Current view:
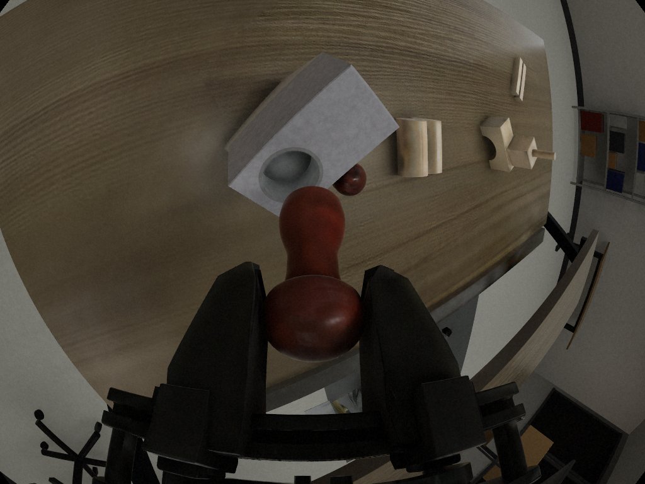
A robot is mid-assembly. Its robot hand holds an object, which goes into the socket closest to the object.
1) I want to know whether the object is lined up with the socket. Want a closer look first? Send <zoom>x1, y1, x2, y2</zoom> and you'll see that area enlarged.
<zoom>160, 50, 510, 400</zoom>
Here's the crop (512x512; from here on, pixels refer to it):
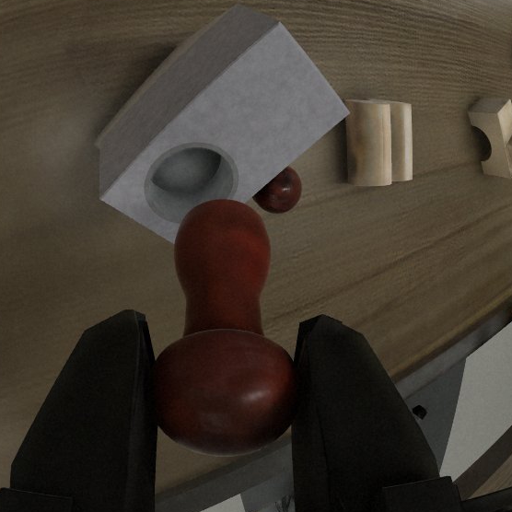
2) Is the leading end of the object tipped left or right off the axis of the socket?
right
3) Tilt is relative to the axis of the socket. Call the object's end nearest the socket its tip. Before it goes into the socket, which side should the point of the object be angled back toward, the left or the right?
It should be angled back toward the left.
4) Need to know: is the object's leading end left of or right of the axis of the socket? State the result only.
right
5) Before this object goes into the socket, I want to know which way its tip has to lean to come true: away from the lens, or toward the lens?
Toward the lens
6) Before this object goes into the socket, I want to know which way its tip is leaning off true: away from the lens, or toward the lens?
Away from the lens
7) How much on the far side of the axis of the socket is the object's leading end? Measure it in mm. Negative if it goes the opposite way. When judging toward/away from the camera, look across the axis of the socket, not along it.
+2.8
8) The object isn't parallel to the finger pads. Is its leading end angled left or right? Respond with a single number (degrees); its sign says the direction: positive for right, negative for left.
0
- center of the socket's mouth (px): [192, 185]
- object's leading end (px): [222, 234]
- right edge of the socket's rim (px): [232, 170]
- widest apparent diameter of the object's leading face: 89 px
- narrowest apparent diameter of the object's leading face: 70 px
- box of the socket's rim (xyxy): [149, 147, 233, 219]
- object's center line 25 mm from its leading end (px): [223, 304]
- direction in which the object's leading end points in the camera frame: [-0.03, -0.69, 0.72]
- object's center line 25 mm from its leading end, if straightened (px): [249, 305]
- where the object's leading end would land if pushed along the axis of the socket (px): [204, 188]
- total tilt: 14 deg
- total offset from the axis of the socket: 4.2 mm
